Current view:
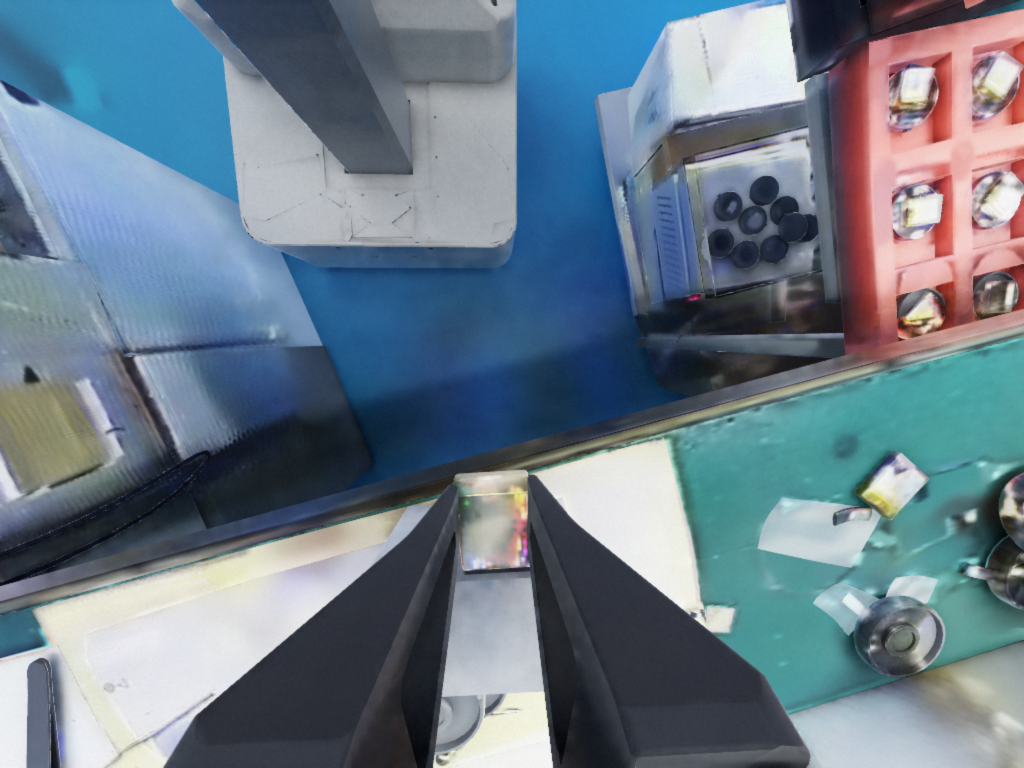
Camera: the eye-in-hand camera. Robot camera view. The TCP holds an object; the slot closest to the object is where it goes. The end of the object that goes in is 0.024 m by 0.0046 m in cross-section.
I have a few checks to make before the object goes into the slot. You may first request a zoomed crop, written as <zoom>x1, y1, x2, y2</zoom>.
<zoom>410, 460, 570, 620</zoom>
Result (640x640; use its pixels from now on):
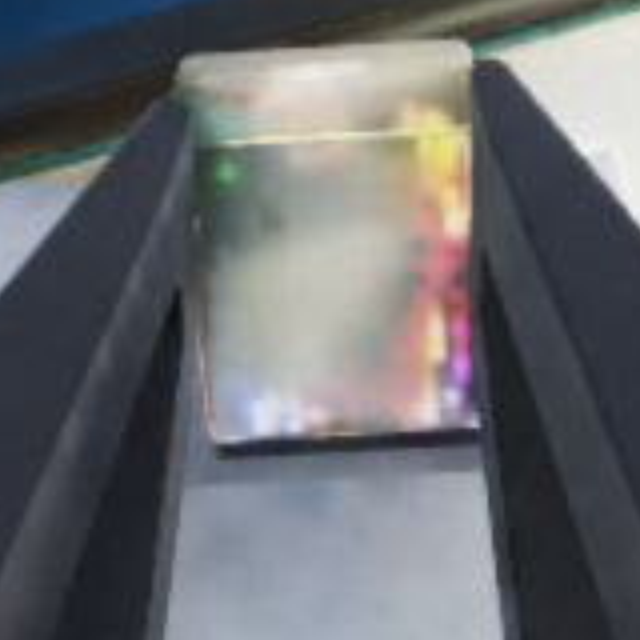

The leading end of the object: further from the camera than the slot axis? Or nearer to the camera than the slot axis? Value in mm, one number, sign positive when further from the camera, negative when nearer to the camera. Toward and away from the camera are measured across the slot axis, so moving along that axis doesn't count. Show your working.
Leading end at (350, 421), slot at (352, 427)
Gap along the axis ≈ 1.9 mm
Pushed straight in, it lands at (351, 441)
Its miss has a component of 14.1 px nearer to the camera
Scale that way ≈ 7.99 px/mm
Offset = 14.1 / 7.99 = 1.8 mm
Answer: -1.8

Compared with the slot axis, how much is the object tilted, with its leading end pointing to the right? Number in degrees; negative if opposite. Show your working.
Leading end at (350, 421)
30 mm back along its center line: (325, 93)
If it were straight, that would be at (325, 90)
The difference has a component of 0.7 px to the right
At about 12.19 px/mm, that's 0.7 / 12.19 = 0.1 mm
Its back end leans asin(0.1 / 30) = 0° that way
Answer: 0
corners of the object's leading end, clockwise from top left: (214, 411), (488, 394), (491, 432), (207, 449)
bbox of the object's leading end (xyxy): [207, 394, 491, 449]
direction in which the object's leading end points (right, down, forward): [0.06, 0.99, 0.16]
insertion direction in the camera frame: [0.06, 0.99, 0.14]
